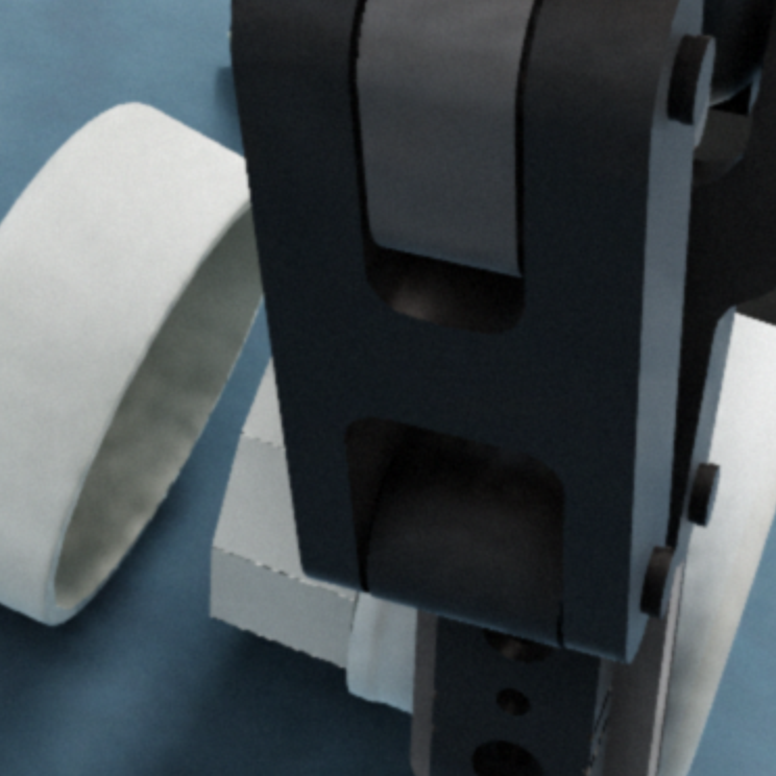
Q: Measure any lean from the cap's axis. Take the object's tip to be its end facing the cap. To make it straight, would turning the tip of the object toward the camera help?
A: Yes
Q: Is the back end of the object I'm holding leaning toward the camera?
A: Yes.
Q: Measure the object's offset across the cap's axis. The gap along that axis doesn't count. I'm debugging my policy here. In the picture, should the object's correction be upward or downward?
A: Downward
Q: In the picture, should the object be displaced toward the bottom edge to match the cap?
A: Yes
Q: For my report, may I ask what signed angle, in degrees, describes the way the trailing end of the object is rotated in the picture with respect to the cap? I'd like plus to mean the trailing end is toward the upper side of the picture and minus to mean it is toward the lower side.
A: +6.5°
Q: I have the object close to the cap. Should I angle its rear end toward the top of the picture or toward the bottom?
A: Bottom
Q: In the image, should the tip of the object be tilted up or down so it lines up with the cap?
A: up
